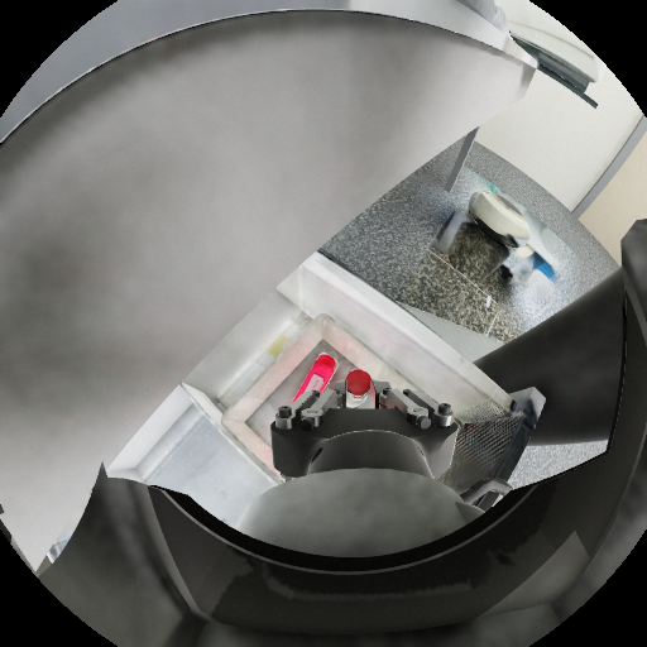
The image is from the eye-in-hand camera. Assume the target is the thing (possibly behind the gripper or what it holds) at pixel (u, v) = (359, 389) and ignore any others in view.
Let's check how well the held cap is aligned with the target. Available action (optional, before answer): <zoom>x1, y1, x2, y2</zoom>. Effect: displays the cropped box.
<zoom>310, 320, 440, 450</zoom>
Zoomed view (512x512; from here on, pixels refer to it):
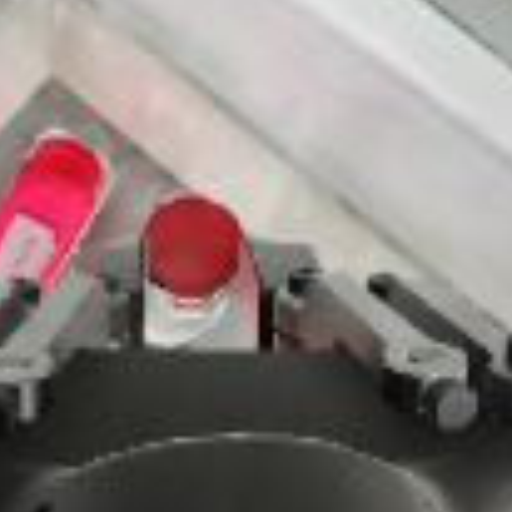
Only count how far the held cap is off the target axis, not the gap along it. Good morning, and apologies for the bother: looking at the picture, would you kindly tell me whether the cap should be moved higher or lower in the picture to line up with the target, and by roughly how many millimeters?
Lower, by 5.2 mm
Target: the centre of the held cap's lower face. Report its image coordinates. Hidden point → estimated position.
[189, 251]
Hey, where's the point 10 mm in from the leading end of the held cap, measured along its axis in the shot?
[191, 246]
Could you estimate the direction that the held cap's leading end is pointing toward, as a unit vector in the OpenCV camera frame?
[0.09, 0.33, 0.94]
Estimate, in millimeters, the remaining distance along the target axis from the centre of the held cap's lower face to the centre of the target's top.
Hard to tell from nearly end-on: roughly 0 to 13 mm. A look from the side would settle it.
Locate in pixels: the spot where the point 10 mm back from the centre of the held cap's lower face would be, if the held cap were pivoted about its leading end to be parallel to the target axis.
[195, 244]
